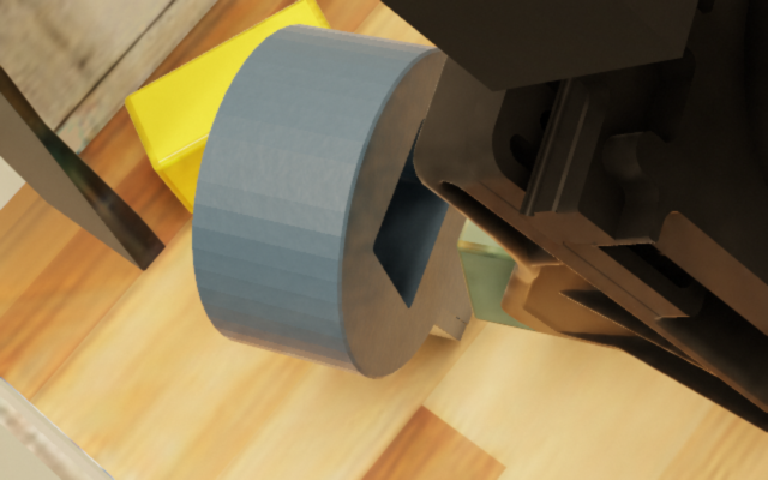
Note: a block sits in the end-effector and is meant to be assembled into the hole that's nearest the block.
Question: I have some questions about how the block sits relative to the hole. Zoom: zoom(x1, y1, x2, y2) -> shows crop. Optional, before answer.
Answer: zoom(210, 30, 620, 440)
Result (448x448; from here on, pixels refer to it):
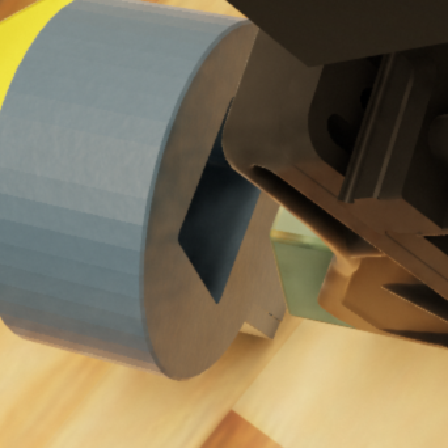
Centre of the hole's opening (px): (225, 202)
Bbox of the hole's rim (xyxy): [175, 93, 269, 306]
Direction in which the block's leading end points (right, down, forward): [-0.92, -0.19, 0.34]
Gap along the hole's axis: 17 mm
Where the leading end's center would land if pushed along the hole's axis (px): (222, 200)
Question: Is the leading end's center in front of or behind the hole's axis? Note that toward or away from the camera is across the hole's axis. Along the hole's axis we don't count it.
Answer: In front
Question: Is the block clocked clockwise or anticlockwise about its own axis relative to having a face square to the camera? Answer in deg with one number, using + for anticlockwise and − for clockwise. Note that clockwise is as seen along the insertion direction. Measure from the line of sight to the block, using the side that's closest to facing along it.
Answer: -32
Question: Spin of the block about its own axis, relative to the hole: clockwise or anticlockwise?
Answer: Clockwise
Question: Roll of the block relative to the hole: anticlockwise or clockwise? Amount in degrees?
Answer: Clockwise, 9°
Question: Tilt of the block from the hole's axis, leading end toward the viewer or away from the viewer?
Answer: Toward
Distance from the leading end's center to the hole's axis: 2 mm
